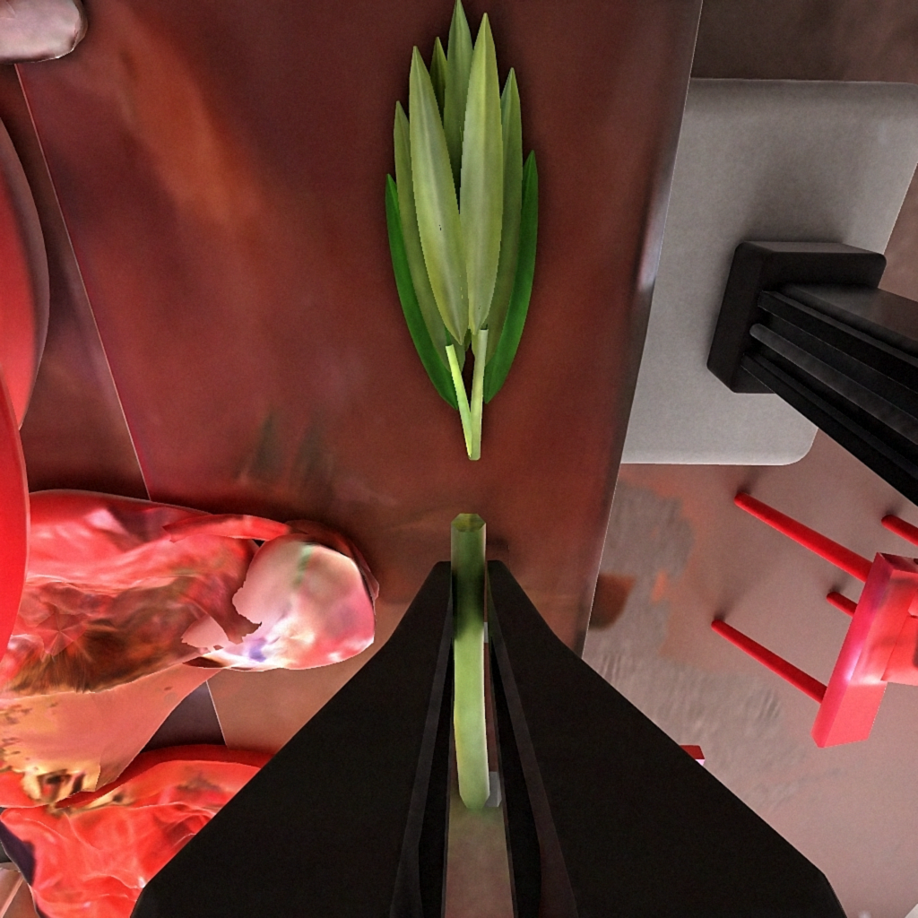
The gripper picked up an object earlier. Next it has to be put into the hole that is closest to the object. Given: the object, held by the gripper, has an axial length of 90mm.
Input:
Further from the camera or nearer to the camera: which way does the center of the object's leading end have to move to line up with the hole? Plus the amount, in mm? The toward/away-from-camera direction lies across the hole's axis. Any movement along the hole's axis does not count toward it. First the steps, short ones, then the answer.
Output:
Leading end at (474, 794), hole at (486, 788)
Gap along the axis ≈ 0.2 mm
Pushed straight in, it lands at (474, 795)
Its miss has a component of 6.2 px nearer to the camera
Scale that way ≈ 3.81 px/mm
Offset = 6.2 / 3.81 = 1.6 mm
Answer: Further, 1.6 mm

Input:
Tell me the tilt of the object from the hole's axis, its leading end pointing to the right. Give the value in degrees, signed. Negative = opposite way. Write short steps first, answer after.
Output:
Leading end at (474, 794)
50 mm back along its center line: (471, 668)
If it were straight, that would be at (469, 666)
The difference has a component of 1.7 px to the right
At about 4.54 px/mm, that's 1.7 / 4.54 = 0.4 mm
Its back end leans asin(0.4 / 50) = 0° that way
Answer: 0

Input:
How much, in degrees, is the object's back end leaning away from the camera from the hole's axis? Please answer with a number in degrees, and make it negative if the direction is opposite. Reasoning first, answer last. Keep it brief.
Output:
If it were straight, the object would be seen about 29° from end-on
It's seen about 28° from end-on
Its back end leans 29 - 28 = 1° nearer to the camera, so its leading end points further from the camera
Answer: -1

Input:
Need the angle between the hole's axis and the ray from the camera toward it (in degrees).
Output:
29°

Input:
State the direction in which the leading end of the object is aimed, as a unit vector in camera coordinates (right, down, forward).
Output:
[0.03, 0.86, 0.51]

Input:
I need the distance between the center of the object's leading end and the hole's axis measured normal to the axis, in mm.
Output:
3.7 mm
